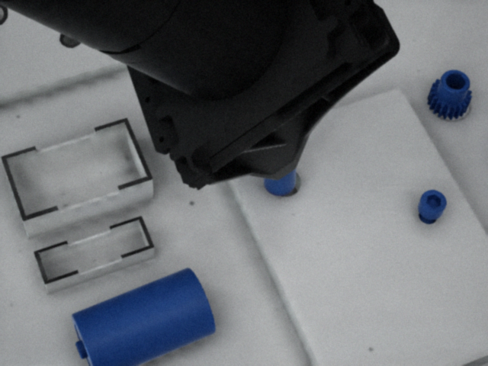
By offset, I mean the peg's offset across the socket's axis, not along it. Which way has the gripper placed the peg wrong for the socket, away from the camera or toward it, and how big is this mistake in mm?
Toward the camera, 2 mm.
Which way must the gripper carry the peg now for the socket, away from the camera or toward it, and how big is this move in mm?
Away from the camera, 2 mm.
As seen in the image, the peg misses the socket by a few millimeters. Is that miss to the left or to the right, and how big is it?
To the left, 2 mm
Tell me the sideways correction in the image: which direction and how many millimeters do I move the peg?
Right, 2 mm
